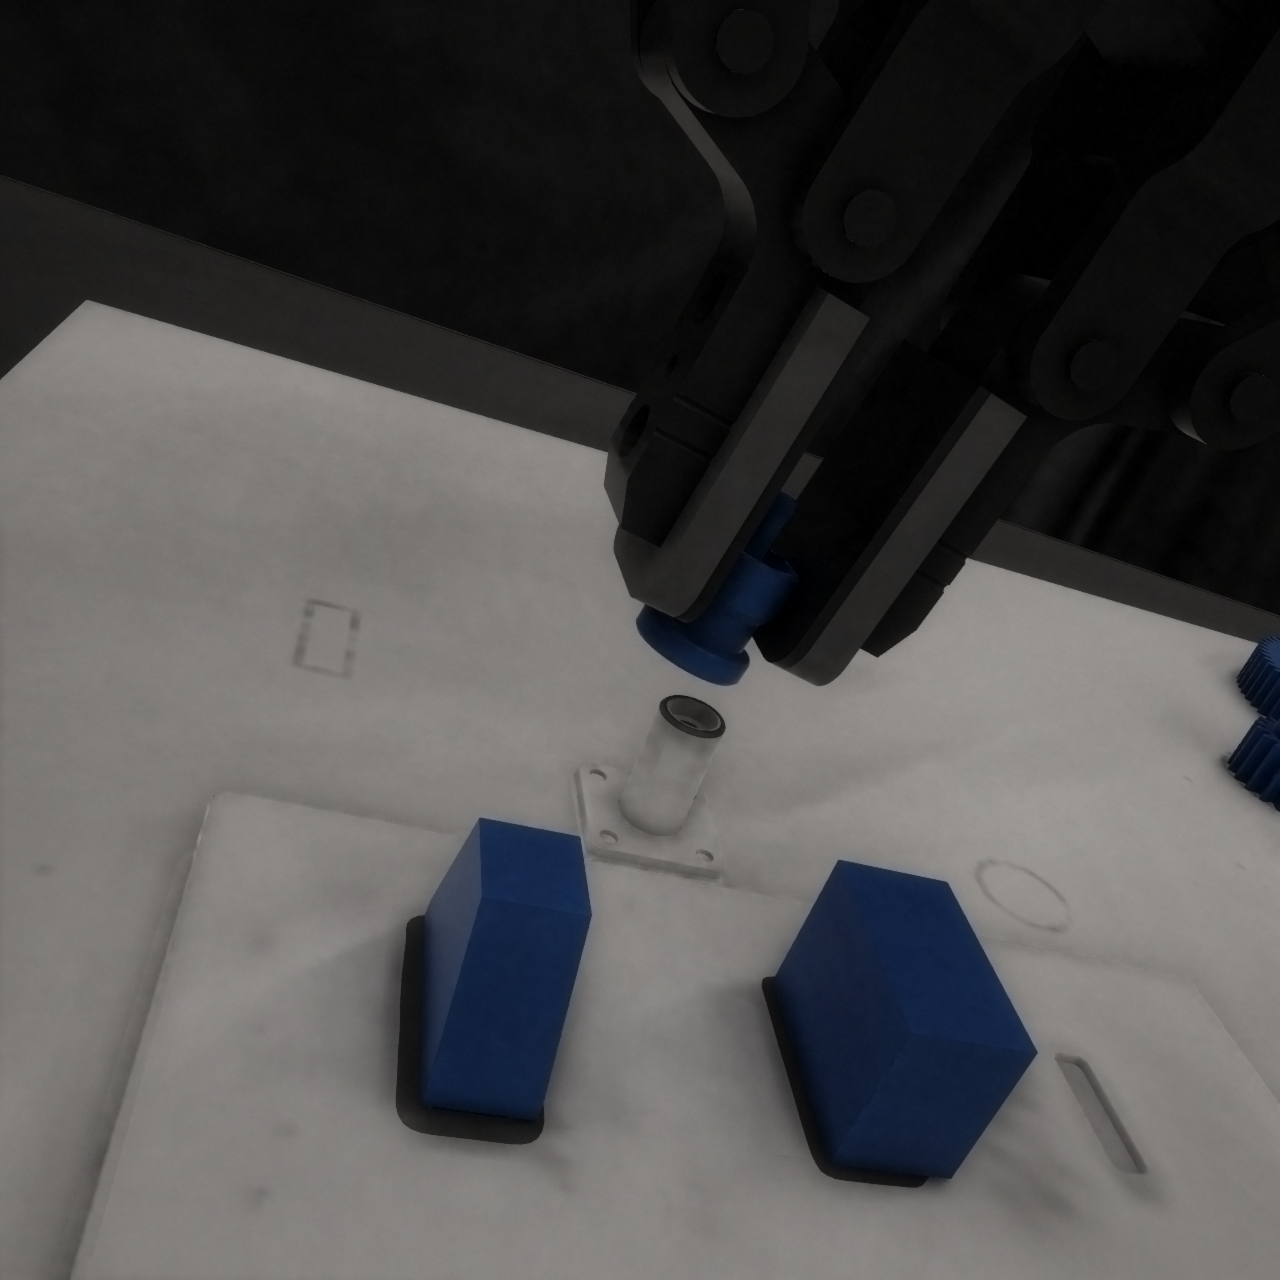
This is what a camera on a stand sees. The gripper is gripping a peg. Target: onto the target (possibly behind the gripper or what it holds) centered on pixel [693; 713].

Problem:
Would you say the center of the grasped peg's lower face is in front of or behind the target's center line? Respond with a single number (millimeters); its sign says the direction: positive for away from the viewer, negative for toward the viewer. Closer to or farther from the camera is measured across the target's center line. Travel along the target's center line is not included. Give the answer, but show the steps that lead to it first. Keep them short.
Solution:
Bottom at [685, 653], target at [693, 713]
Gap along the axis ≈ 5.9 mm
Pushed straight on, it lands at [668, 694]
Its miss has a component of 7.9 px away from the viewer
Scale that way ≈ 3.82 px/mm
Offset = 7.9 / 3.82 = 2.1 mm
So: 2.1
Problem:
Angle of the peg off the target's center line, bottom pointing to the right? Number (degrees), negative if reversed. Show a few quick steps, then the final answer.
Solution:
Bottom at [685, 653]
20 mm back along its center line: [775, 510]
If it were straight, that would be at [748, 503]
The difference has a component of 27.9 px to the right
At about 8.86 px/mm, that's 27.9 / 8.86 = 3.1 mm
Its top leans asin(3.1 / 20) = 9° that way, so its bottom points to the left
So: -9
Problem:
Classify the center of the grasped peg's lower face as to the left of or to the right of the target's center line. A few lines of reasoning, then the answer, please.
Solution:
Bottom at [685, 653], target at [693, 713]
Gap along the axis ≈ 5.9 mm
Pushed straight on, it lands at [668, 694]
Its miss has a component of 31.2 px to the left
Scale that way ≈ 8.34 px/mm
Offset = 31.2 / 8.34 = 3.7 mm
So: left
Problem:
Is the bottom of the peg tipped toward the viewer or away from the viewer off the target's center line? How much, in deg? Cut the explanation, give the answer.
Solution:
9° toward
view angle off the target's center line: 63°
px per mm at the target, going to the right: 8.4
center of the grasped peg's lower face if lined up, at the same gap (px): [711, 672]
